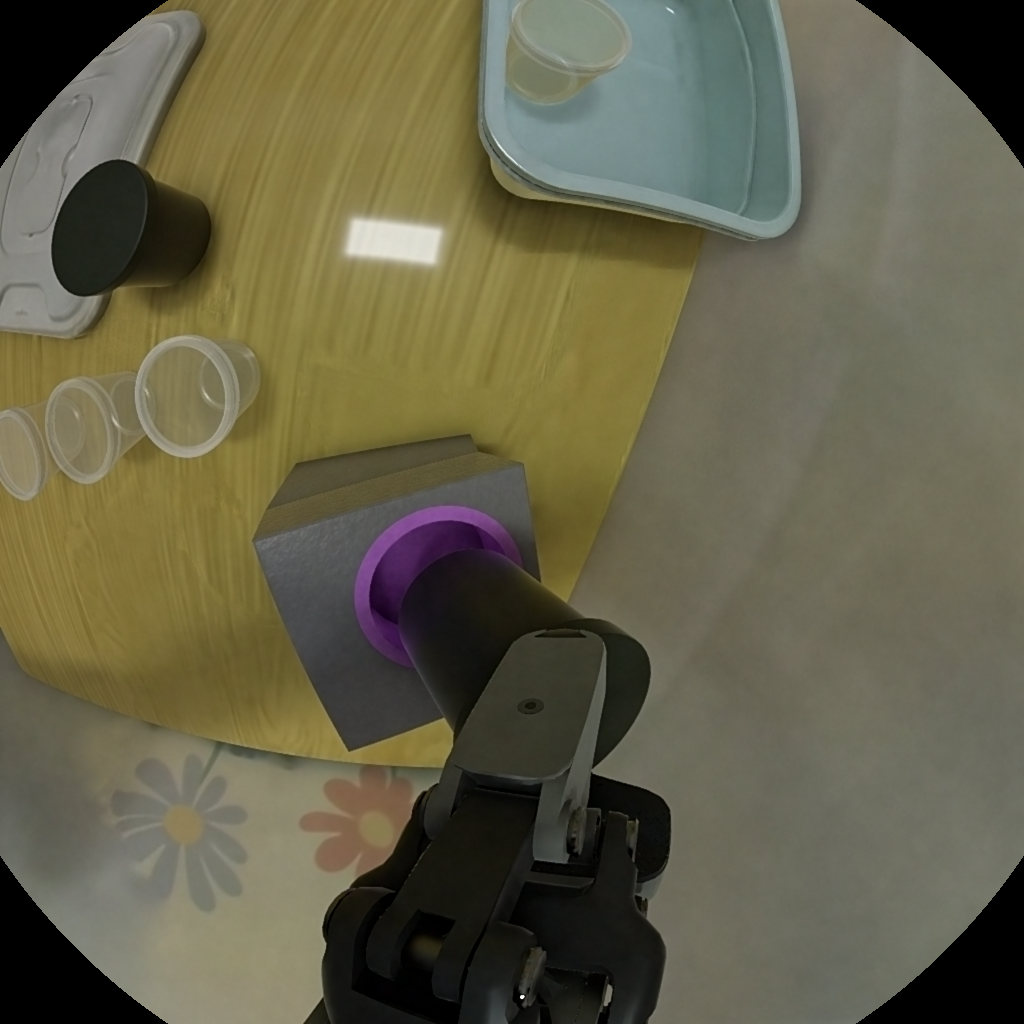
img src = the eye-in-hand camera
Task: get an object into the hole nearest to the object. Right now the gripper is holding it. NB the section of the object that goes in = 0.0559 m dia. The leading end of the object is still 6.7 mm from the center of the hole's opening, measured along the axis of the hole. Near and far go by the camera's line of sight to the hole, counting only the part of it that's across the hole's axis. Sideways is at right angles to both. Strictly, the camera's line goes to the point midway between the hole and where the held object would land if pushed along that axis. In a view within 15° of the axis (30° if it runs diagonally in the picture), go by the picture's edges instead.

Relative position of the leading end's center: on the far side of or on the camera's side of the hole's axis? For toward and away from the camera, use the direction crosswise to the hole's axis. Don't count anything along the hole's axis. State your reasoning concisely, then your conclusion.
Leading end at (463, 610), hole at (443, 593)
Gap along the axis ≈ 6.7 mm
Pushed straight in, it lands at (457, 603)
Its miss has a component of 16.4 px away from the camera
Scale that way ≈ 2.08 px/mm
Offset = 16.4 / 2.08 = 7.9 mm
Final answer: Far side

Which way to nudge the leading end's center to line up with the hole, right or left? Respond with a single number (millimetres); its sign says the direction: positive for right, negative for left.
-1.7

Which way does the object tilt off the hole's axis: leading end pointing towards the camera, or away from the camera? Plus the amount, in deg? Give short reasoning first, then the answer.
If it were straight, the object would be seen about 33° from end-on
It's seen about 38° from end-on
Its tail end leans 38 - 33 = 5° away from the camera, so its leading end points towards the camera
Final answer: 5° towards

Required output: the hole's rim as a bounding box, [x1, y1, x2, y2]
[369, 520, 511, 658]

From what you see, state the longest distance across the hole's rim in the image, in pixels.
149

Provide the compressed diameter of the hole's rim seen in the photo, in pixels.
131

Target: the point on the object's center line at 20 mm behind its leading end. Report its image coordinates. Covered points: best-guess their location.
(484, 635)

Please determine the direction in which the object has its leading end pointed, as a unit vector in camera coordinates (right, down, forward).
[-0.49, -0.28, 0.83]

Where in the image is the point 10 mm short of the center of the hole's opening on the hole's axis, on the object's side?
(451, 603)

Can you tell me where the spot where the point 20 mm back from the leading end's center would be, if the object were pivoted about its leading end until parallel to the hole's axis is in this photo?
(482, 633)

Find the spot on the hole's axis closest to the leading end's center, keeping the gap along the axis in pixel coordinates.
(449, 600)
